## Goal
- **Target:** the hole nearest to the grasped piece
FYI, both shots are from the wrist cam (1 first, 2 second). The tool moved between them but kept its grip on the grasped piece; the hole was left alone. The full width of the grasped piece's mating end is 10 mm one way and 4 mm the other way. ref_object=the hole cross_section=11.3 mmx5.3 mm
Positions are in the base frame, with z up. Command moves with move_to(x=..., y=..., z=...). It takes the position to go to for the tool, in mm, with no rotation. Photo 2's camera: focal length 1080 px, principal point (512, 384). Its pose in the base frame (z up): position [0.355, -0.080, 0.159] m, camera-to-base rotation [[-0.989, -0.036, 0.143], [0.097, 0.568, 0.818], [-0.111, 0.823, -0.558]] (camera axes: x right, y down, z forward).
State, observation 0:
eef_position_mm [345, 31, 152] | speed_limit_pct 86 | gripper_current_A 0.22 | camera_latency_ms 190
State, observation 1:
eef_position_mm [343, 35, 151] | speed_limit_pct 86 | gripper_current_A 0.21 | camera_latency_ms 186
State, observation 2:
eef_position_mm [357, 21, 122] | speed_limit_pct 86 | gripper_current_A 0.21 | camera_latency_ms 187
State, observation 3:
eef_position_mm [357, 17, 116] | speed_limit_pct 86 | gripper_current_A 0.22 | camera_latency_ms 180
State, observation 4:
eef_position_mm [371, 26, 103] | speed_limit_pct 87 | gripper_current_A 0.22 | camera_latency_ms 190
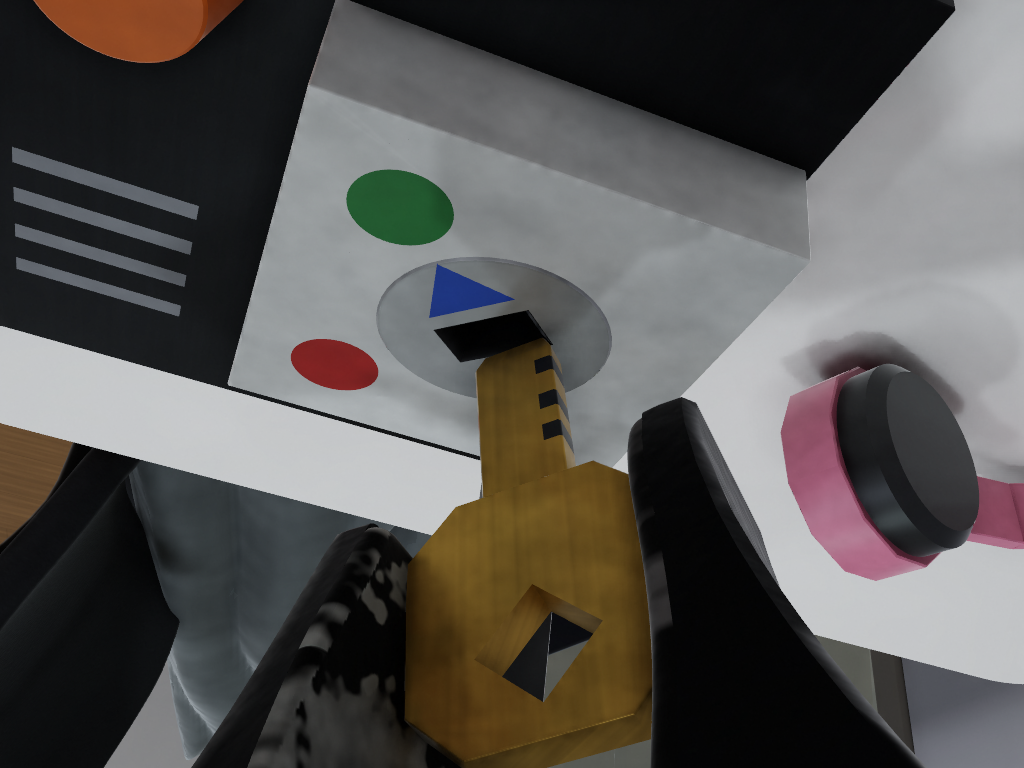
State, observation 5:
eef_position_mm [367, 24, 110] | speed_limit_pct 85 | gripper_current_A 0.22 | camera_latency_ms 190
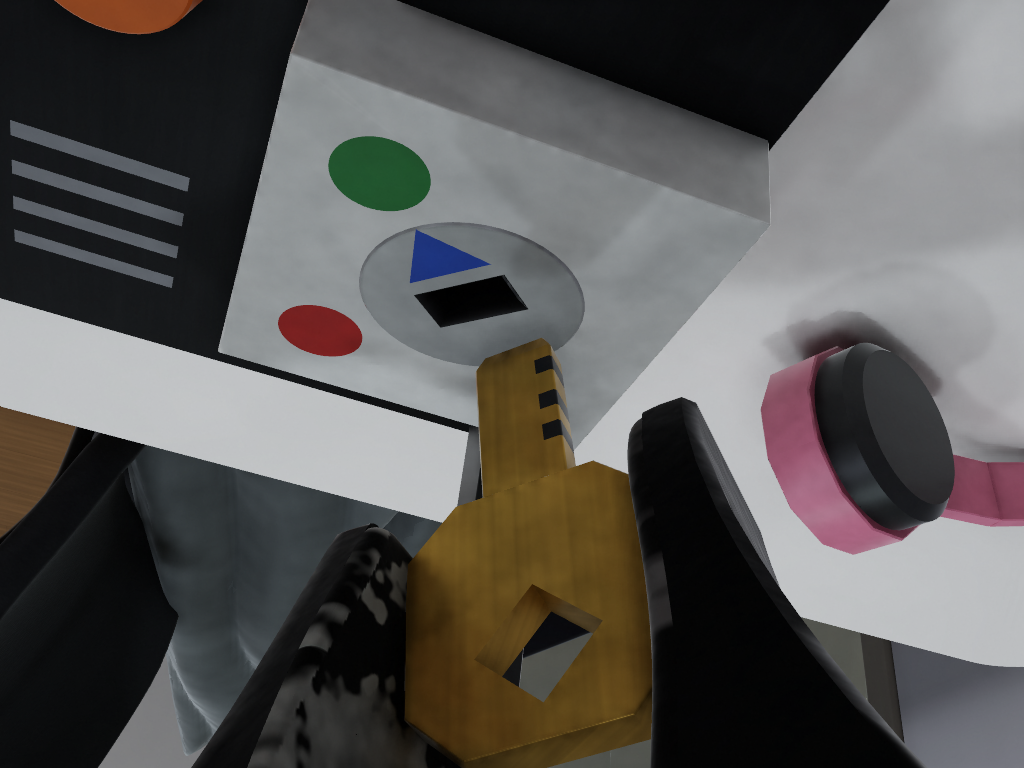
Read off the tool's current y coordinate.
24
